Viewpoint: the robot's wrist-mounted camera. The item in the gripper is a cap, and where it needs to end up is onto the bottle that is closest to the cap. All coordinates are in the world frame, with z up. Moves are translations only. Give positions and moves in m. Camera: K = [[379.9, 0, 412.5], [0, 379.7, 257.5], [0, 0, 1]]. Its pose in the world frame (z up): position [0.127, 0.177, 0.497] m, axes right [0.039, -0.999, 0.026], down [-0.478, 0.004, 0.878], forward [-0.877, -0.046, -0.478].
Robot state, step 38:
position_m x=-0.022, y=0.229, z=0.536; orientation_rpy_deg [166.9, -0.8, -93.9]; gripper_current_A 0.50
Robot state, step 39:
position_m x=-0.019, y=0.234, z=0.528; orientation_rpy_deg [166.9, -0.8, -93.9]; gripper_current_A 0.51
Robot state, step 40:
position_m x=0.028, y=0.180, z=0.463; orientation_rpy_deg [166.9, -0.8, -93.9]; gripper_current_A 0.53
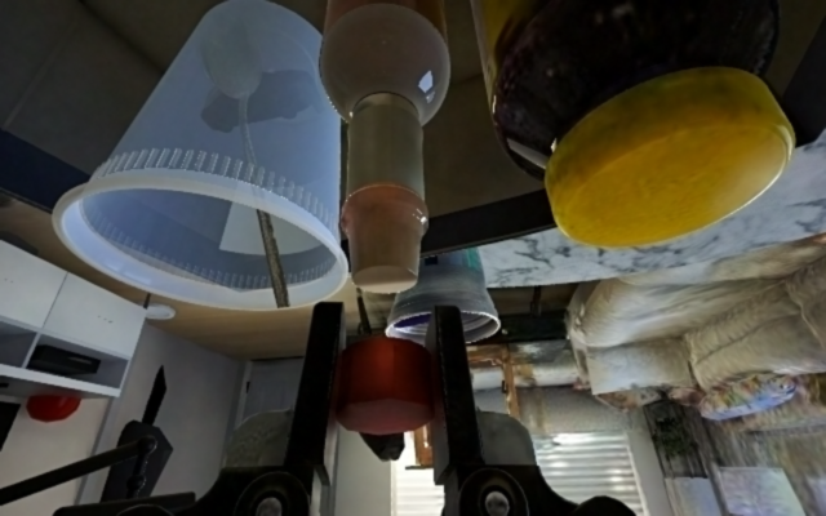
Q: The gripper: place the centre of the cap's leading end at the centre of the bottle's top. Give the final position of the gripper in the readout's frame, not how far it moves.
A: x=0.033, y=0.180, z=0.442
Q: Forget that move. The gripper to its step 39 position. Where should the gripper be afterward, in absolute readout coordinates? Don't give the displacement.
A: x=-0.019, y=0.234, z=0.528
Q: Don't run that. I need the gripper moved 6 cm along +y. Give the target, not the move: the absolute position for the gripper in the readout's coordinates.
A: x=0.028, y=0.240, z=0.463
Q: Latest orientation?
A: [166.9, -0.8, -93.9]
